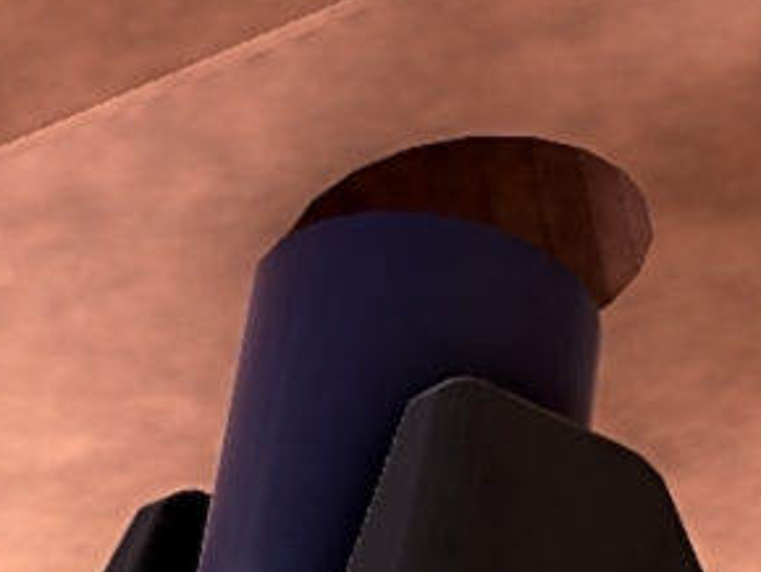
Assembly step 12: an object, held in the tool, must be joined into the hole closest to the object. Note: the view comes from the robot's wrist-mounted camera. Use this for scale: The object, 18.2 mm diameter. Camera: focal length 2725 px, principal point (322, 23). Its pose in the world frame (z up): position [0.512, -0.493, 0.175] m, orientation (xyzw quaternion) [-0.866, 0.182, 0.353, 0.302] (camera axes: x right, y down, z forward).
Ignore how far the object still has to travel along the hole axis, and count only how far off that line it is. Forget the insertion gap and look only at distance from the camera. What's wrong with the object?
Too close to the camera.

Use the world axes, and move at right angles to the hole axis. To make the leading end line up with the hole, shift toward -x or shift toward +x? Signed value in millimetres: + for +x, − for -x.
0.5

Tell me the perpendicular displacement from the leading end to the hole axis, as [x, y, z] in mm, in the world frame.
[0.5, 0.0, -3.6]

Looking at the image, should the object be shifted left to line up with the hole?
No

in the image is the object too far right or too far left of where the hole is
too far left

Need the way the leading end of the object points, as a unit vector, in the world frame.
[0.19, 0.97, -0.16]

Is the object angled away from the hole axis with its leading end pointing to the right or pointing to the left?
Right
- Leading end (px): (425, 315)
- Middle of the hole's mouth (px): (466, 253)
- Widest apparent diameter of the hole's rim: 375 px
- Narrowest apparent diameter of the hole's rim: 219 px
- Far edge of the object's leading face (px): (441, 410)
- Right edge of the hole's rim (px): (654, 224)
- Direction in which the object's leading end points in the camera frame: [0.15, -0.77, 0.63]
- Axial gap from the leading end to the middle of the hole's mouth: 5.2 mm
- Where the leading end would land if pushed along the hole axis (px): (412, 234)
